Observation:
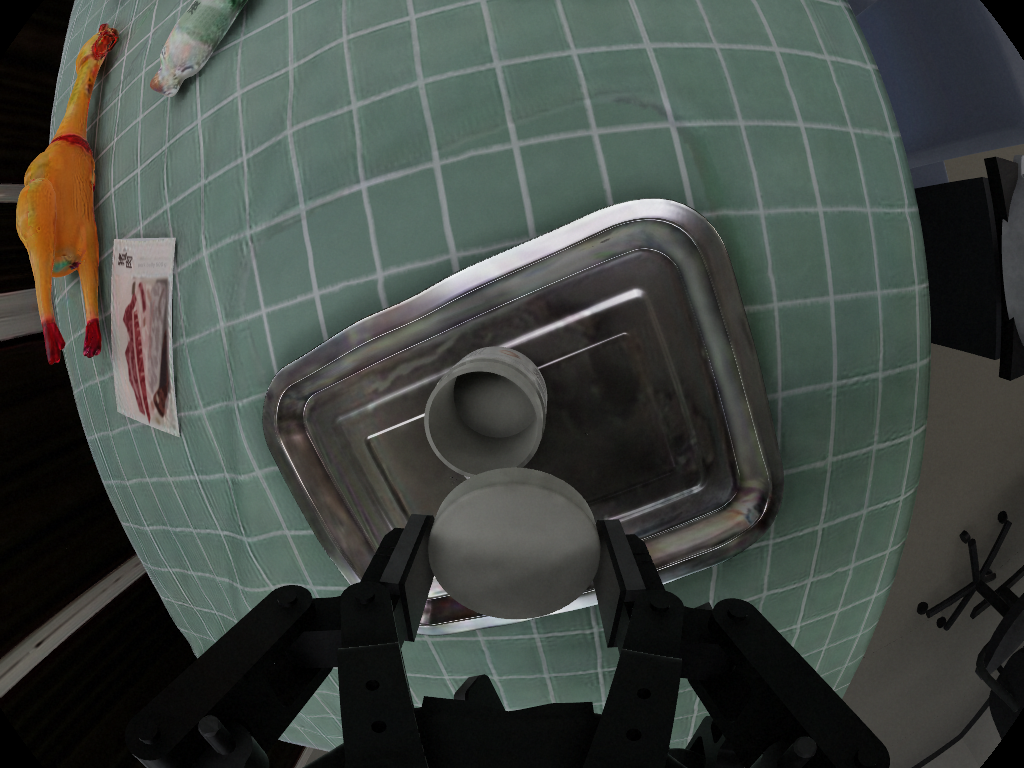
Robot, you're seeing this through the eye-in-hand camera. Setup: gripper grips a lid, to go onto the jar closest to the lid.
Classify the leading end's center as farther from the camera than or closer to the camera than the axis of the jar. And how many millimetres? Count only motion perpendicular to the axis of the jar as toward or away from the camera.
22 mm farther
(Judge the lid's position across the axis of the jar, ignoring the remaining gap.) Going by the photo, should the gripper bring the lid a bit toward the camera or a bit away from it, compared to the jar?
A bit toward the camera, 22 mm.
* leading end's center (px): (514, 539)
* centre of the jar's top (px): (481, 425)
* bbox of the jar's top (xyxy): [424, 367, 541, 479]
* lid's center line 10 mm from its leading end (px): (514, 558)
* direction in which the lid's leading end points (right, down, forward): [0.03, -0.24, 0.97]
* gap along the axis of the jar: 35 mm
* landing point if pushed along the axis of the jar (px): (522, 490)
